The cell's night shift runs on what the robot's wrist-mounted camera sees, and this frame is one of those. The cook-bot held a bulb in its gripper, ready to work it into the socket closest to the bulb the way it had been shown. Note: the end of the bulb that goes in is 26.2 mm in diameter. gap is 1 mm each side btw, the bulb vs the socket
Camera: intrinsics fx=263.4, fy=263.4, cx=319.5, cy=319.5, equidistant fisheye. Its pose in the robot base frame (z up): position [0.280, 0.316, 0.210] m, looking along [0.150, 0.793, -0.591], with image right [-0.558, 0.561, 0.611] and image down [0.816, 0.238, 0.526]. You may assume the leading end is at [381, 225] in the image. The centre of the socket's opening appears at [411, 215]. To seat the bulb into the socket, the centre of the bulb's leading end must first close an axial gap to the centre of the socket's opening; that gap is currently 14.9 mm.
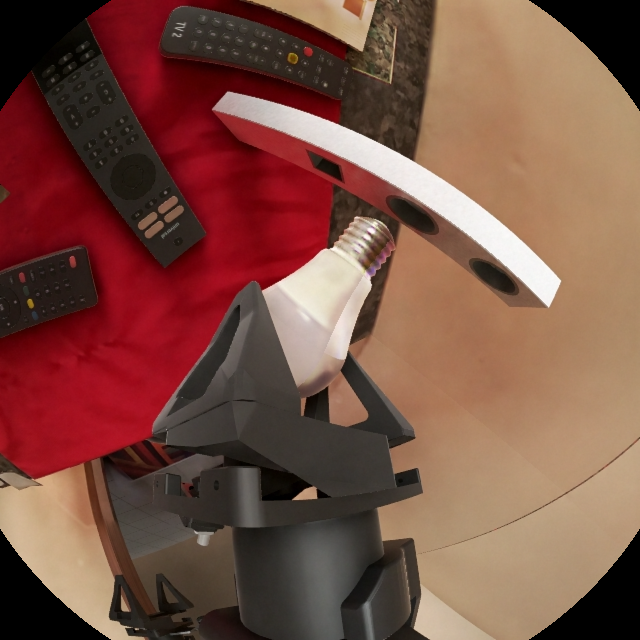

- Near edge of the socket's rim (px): [418, 207]
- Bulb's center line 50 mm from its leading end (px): [321, 300]
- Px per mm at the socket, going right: 1.9
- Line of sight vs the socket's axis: 68.6 deg
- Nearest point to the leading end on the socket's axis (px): [397, 237]
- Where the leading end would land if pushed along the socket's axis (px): [396, 203]
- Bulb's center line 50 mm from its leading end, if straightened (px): [327, 304]

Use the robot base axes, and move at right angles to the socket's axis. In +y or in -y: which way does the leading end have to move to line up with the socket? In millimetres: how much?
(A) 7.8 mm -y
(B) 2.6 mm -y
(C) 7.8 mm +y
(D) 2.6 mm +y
C

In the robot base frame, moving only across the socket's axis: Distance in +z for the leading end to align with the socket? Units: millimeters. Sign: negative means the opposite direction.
+7.2

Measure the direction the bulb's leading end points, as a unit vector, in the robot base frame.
[-1.00, 0.05, 0.05]

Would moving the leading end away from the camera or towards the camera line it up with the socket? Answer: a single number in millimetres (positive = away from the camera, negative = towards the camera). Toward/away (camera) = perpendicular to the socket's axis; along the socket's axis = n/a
+2.2

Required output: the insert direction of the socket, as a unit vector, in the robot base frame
[-1.00, 0.00, 0.00]

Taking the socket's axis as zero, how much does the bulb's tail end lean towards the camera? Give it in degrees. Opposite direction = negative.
+0.5

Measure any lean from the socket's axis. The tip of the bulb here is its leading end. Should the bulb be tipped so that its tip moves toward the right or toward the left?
Its tip should move toward the left.
